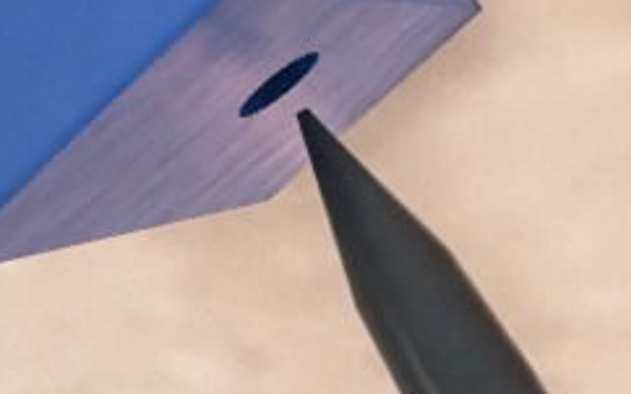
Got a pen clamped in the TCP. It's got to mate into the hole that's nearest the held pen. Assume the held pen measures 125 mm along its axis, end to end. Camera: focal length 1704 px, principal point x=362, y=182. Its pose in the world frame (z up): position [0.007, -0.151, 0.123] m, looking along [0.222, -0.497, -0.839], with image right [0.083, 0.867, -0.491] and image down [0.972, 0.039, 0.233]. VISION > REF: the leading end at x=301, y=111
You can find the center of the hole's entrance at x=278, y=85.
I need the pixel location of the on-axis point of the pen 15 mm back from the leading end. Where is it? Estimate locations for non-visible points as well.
x=409, y=291

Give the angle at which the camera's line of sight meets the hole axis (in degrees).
77.3

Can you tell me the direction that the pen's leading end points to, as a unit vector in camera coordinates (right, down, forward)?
[-0.51, -0.85, 0.16]

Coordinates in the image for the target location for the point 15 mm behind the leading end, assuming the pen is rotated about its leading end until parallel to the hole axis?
x=432, y=275

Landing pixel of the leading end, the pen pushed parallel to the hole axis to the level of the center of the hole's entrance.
x=276, y=80

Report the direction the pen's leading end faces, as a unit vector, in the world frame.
[-0.83, -0.56, -0.08]

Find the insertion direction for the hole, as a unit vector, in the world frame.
[-0.77, -0.64, 0.00]

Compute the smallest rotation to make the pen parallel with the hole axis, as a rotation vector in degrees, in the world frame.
[-3, 4, 6]

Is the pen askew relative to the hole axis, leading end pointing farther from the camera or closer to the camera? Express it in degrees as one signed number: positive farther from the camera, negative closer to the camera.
1.0

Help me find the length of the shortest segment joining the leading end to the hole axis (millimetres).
1.6
